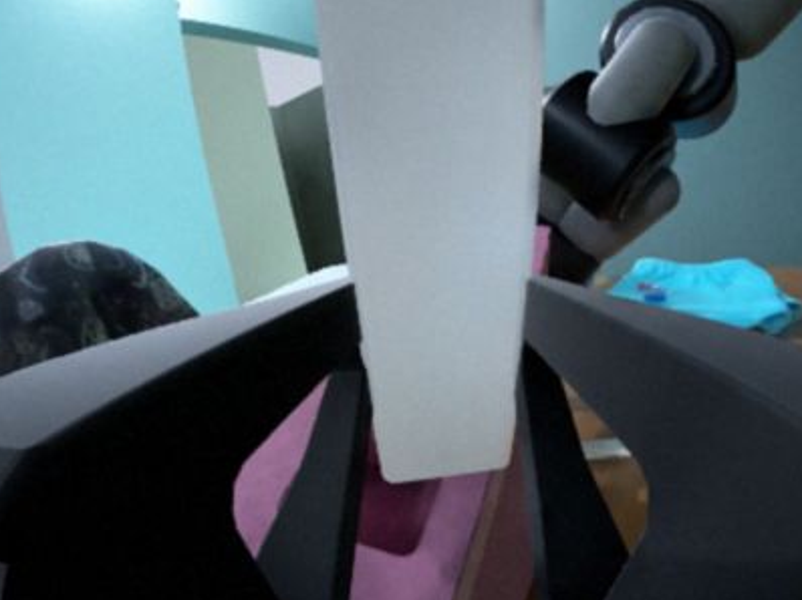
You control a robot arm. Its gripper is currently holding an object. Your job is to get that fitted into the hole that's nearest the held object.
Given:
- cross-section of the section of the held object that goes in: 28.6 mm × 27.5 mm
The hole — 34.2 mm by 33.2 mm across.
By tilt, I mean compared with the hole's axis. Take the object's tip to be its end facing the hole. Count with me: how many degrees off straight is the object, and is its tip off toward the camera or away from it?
2 degrees, toward the camera.
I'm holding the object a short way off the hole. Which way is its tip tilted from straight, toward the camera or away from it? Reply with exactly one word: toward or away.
toward
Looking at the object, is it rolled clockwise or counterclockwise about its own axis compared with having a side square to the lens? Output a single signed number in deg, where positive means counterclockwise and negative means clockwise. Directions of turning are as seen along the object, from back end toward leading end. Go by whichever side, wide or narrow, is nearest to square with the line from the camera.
8
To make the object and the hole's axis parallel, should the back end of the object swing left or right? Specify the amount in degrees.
Left, 1°
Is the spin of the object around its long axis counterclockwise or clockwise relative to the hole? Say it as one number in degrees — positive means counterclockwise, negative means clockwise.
27
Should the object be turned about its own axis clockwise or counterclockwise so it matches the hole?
Clockwise
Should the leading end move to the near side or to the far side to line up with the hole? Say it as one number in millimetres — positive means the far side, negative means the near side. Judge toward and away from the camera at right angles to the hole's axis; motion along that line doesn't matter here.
-6.7
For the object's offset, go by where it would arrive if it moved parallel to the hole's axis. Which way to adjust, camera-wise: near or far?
Near.
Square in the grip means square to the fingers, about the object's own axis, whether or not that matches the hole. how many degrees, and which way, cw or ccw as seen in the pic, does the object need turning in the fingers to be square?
11° cw
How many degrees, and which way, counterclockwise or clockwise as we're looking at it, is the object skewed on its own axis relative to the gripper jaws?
11 degrees counterclockwise
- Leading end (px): (437, 430)
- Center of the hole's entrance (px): (367, 474)
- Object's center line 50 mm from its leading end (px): (428, 223)
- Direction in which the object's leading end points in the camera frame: [0.05, 0.74, 0.67]
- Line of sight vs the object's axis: 42°
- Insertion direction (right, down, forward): [0.07, 0.71, 0.70]
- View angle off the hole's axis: 37°
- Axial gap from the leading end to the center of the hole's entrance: 3.5 mm
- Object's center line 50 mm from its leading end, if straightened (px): (423, 227)
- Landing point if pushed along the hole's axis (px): (438, 439)
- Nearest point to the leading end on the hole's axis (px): (364, 465)
